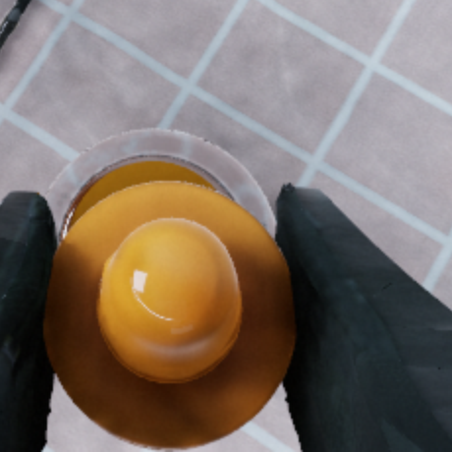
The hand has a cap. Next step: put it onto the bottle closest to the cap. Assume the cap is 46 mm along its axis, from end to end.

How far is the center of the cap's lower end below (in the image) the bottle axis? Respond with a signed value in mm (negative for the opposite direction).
9.9

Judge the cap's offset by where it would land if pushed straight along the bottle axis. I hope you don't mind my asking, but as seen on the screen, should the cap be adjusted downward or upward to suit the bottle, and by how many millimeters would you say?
Upward, 9.9 mm

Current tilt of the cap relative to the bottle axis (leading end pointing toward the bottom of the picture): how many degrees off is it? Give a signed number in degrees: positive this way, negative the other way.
8

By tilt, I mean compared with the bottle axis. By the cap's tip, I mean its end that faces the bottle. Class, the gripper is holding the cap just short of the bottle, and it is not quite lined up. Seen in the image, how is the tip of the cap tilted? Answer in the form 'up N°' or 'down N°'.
down 8°

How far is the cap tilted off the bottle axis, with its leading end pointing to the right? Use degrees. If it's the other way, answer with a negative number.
0

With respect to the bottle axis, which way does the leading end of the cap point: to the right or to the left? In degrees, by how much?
0°
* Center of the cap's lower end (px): (166, 321)
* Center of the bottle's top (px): (152, 247)
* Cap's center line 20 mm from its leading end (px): (168, 306)
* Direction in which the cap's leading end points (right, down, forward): [0.03, 0.39, 0.92]
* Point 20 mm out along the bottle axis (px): (150, 243)

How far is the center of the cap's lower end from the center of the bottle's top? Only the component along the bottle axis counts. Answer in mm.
Unclear when looking along the axis: roughly 0 to 11 mm. A look from the side would settle it.
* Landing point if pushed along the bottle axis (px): (166, 318)
